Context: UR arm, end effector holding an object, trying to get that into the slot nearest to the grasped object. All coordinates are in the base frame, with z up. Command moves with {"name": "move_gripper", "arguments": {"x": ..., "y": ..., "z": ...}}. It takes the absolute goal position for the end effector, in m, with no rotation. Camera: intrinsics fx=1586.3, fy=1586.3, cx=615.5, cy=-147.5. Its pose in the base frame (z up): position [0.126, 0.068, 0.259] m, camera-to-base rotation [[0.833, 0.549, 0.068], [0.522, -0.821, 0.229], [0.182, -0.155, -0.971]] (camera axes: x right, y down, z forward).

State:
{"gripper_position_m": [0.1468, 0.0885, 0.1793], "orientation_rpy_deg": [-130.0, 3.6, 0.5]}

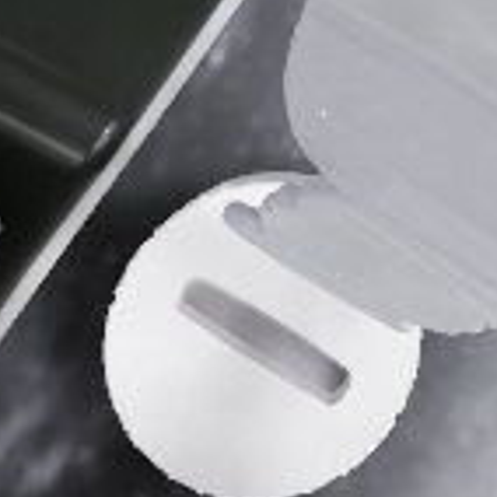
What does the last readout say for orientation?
[-130.0, 3.6, 0.5]
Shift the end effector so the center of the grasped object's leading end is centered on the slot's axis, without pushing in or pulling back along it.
{"name": "move_gripper", "arguments": {"x": 0.1482, "y": 0.0777, "z": 0.1793}}
